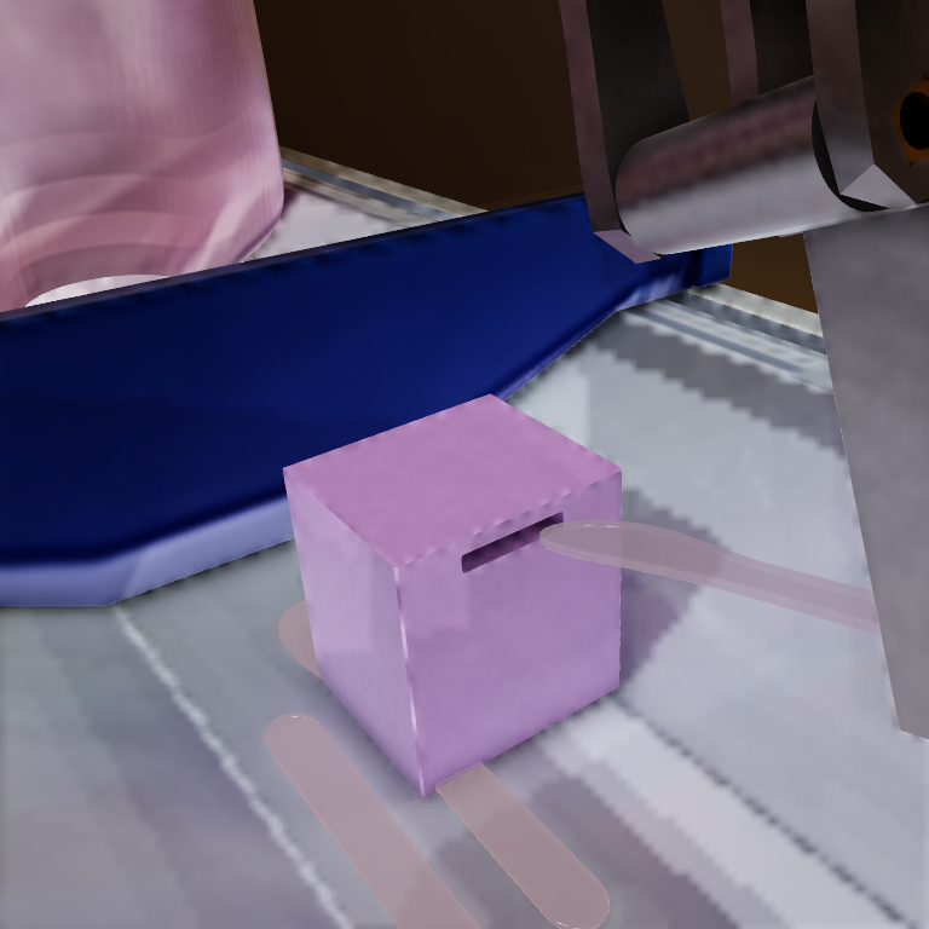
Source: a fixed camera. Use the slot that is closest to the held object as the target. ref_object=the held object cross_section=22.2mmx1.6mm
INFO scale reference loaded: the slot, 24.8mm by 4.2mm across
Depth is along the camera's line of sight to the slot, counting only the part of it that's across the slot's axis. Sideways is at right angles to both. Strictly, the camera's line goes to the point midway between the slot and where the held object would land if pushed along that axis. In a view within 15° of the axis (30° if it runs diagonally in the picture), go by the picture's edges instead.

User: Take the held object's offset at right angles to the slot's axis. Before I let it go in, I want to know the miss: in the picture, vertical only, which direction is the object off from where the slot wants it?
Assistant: Up

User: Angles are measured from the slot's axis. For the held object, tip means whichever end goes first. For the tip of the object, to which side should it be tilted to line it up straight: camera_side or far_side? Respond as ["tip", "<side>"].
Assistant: ["tip", "camera_side"]

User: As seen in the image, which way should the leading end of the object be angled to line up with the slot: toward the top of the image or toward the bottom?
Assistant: top

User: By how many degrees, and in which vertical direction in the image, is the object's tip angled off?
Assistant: 10° down

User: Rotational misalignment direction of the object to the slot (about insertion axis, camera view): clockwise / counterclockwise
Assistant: clockwise

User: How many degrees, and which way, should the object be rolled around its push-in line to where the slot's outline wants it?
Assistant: 12° counterclockwise.

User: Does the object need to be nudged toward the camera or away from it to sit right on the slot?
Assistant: Toward it

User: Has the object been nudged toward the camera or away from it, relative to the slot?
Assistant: Away from it
